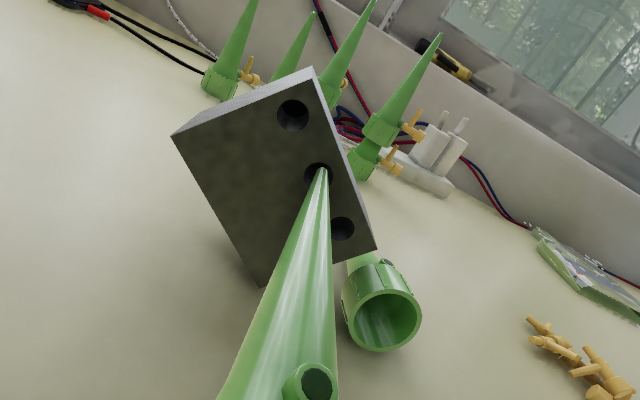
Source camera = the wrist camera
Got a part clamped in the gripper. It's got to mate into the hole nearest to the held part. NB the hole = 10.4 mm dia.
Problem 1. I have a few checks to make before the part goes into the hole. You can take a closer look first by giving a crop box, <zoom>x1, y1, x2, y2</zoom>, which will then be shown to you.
<zoom>270, 120, 390, 240</zoom>
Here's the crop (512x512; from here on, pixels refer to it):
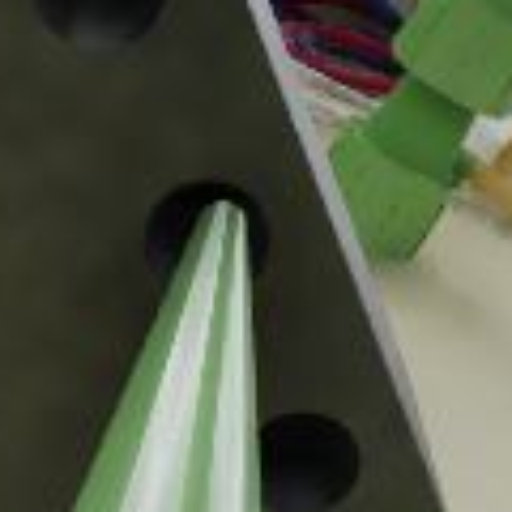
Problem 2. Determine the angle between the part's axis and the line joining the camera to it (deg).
31°
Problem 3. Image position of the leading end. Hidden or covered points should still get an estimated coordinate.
(224, 216)
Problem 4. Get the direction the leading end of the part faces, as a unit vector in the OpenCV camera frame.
[0.10, -0.57, 0.81]
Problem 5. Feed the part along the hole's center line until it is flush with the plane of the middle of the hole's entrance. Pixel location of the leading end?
(223, 206)
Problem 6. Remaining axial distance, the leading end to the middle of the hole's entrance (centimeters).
0.23 cm
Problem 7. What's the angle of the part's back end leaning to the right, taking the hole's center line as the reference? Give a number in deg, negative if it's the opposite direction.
-7
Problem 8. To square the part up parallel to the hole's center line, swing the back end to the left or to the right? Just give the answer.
right
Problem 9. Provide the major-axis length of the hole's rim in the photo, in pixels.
128 px
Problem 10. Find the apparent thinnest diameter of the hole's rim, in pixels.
118 px
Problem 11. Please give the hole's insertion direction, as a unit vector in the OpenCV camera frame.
[-0.02, -0.43, 0.90]
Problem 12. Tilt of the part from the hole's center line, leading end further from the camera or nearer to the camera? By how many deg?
nearer, 9°
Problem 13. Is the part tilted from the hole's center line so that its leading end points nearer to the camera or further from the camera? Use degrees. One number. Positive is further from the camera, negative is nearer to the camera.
-9
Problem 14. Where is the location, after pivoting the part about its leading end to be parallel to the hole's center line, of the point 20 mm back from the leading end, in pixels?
(231, 322)
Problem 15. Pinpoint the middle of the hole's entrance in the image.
(207, 241)
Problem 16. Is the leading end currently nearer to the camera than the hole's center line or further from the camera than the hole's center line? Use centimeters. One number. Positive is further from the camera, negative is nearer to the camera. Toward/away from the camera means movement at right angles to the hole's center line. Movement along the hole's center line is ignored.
-0.29
